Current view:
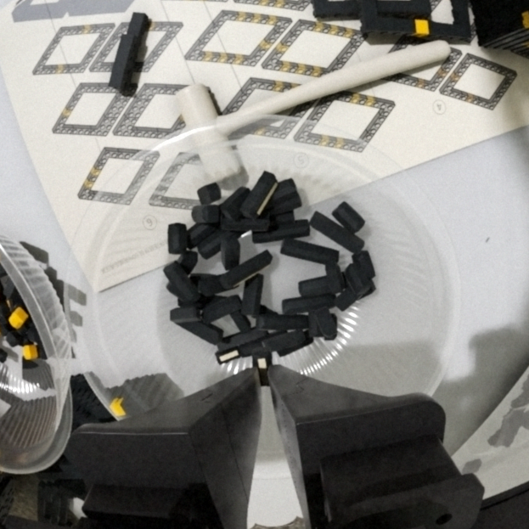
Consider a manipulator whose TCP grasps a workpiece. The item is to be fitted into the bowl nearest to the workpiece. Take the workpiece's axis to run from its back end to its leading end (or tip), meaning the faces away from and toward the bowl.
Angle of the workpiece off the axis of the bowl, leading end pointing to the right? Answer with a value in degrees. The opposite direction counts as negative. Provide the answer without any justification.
0.0
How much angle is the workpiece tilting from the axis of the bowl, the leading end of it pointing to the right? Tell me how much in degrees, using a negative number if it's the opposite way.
0.0
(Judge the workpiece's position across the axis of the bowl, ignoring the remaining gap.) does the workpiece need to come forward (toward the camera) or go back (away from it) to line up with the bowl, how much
forward, 6.9 mm
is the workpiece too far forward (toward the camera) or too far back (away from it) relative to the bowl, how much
too far back, 6.9 mm
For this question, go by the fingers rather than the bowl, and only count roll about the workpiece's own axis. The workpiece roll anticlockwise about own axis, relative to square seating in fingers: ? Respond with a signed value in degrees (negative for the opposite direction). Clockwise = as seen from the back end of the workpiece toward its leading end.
0.7
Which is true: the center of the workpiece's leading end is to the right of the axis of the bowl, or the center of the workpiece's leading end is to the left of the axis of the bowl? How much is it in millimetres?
Right, 1.2 mm
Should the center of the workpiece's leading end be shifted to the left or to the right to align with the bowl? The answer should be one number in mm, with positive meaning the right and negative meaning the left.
-1.2
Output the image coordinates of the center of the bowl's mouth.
[261, 343]
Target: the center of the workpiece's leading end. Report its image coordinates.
[263, 364]
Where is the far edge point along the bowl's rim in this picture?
[257, 472]
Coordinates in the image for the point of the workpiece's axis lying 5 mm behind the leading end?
[263, 369]
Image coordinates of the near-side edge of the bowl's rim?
[272, 137]
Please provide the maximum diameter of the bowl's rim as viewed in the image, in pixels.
369 px
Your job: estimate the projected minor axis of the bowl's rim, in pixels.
332 px
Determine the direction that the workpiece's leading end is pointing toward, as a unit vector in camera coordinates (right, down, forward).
[-0.06, -0.06, 1.00]
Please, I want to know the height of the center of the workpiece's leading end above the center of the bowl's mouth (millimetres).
4.5 mm
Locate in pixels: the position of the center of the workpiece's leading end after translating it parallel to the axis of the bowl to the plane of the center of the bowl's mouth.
[263, 358]
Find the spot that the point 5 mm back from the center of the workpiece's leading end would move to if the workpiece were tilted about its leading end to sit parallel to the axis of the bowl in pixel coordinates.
[263, 371]
